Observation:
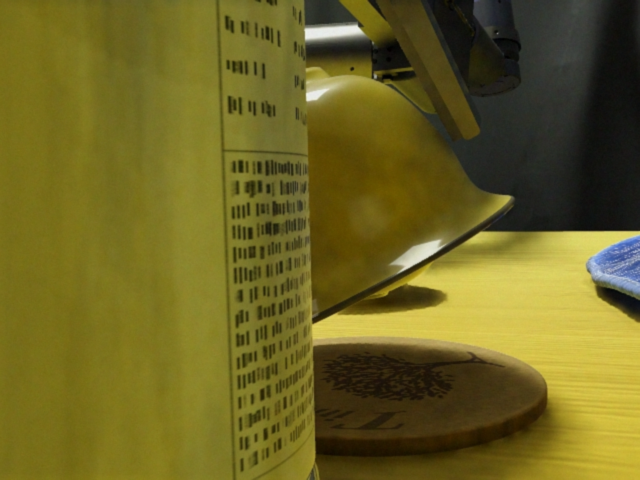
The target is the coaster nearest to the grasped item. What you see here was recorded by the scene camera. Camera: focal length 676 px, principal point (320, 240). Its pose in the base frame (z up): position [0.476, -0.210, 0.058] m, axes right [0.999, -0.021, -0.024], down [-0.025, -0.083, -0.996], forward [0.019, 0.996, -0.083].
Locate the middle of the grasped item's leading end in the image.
(363, 277)
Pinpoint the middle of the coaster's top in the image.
(368, 373)
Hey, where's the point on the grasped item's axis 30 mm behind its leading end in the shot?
(313, 181)
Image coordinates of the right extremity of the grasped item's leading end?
(512, 200)
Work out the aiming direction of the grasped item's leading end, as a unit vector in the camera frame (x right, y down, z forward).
[0.46, 0.89, 0.02]
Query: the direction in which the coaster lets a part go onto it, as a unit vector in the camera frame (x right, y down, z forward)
[0.02, 1.00, 0.08]
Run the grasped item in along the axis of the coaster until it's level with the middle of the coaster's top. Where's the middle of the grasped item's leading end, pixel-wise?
(365, 373)
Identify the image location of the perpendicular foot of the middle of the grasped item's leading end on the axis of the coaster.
(366, 277)
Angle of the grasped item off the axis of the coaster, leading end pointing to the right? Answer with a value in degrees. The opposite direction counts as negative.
+26
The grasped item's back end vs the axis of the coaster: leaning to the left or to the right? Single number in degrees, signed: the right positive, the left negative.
-26
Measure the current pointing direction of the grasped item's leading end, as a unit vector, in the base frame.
[0.44, -0.06, -0.89]
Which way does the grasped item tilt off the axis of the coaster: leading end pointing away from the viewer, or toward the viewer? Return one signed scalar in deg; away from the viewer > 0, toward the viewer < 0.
-2
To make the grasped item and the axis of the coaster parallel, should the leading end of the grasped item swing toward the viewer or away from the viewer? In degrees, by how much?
Away, 2°
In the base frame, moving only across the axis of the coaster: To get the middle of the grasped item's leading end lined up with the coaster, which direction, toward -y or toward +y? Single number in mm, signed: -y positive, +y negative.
0
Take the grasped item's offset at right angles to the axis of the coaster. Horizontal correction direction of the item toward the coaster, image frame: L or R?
R
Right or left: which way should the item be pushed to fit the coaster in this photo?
It should be pushed to the right.
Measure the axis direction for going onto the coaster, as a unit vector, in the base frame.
[0.00, 0.00, -1.00]
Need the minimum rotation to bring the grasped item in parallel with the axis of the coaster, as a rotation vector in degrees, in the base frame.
[4, 26, 0]
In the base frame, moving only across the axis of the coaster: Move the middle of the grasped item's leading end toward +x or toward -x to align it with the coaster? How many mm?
+x, 1 mm
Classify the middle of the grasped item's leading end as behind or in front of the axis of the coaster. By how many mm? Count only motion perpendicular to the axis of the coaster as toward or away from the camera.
0 mm
